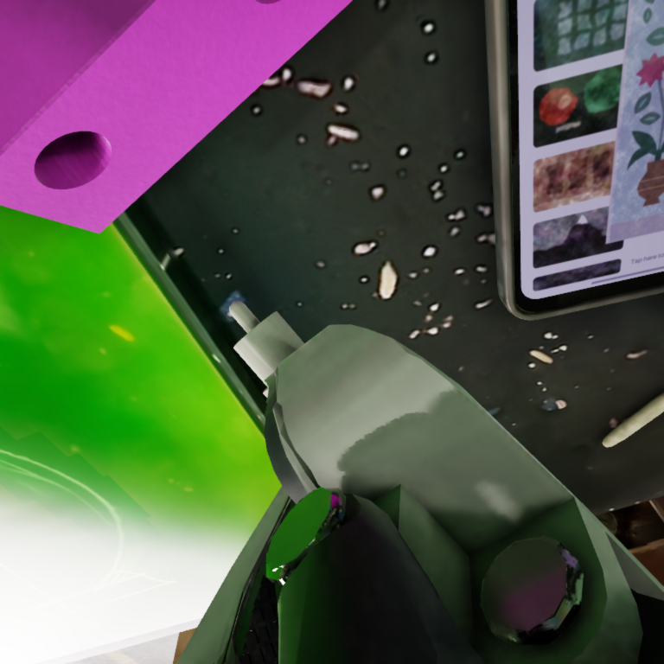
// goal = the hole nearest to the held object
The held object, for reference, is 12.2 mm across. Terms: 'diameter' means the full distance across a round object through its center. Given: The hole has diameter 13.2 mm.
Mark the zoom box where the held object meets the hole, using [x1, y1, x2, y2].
[0, 60, 360, 420]
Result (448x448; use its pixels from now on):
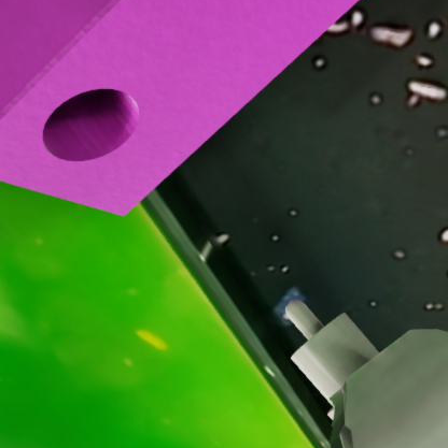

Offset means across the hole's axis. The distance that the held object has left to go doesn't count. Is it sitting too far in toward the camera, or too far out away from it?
Too far out away from it

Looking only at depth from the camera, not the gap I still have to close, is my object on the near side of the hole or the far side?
It's on the far side.

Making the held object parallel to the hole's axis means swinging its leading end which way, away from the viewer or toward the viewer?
away

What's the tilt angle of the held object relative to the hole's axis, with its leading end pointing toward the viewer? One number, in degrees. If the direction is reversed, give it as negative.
7.7

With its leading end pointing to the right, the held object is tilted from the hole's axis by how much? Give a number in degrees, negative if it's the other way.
-4.5

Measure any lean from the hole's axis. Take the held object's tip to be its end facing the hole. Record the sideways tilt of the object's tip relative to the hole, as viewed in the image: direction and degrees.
Left, 4.5°
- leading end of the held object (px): [289, 302]
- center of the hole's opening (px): [93, 126]
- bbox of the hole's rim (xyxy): [42, 88, 139, 161]
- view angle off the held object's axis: 82.0°
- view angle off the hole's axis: 53.3°
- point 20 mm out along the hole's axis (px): [175, 239]
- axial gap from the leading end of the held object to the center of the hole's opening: 35 mm
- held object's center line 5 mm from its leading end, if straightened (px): [310, 330]
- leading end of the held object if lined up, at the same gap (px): [238, 326]
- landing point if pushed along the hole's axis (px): [150, 116]
